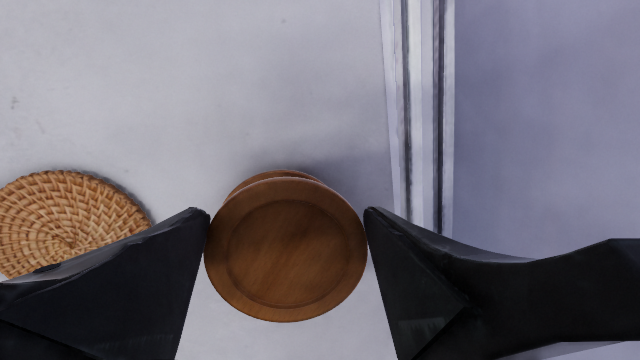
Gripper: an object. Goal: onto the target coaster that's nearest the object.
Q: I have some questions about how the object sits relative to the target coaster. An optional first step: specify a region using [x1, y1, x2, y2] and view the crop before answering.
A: [140, 80, 400, 340]
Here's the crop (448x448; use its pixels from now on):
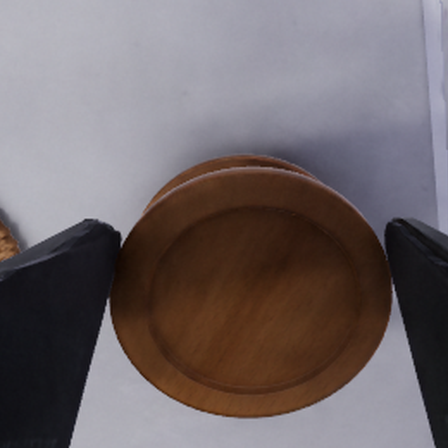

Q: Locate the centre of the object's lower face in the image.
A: [255, 294]

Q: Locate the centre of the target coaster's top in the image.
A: [245, 267]

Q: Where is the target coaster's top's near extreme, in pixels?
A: [250, 157]

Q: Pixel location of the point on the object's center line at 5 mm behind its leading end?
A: [255, 303]

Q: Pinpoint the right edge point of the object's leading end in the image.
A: [387, 296]

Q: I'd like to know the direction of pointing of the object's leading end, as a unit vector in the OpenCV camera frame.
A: [-0.10, -0.31, 0.95]

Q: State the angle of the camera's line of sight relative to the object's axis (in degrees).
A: 32 degrees

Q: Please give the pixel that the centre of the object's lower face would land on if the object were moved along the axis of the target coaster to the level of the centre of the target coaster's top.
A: [256, 253]

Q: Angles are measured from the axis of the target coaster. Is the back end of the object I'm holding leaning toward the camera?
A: No.

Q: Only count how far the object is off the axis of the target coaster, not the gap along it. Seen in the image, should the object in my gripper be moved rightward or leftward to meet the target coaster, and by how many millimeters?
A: Leftward, 4 mm

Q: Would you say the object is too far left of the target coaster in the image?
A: No

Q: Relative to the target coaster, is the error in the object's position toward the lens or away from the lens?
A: Toward the lens

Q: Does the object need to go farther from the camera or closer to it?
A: Farther from the camera, by 7 mm.

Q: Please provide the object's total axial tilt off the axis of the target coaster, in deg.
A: 2 degrees
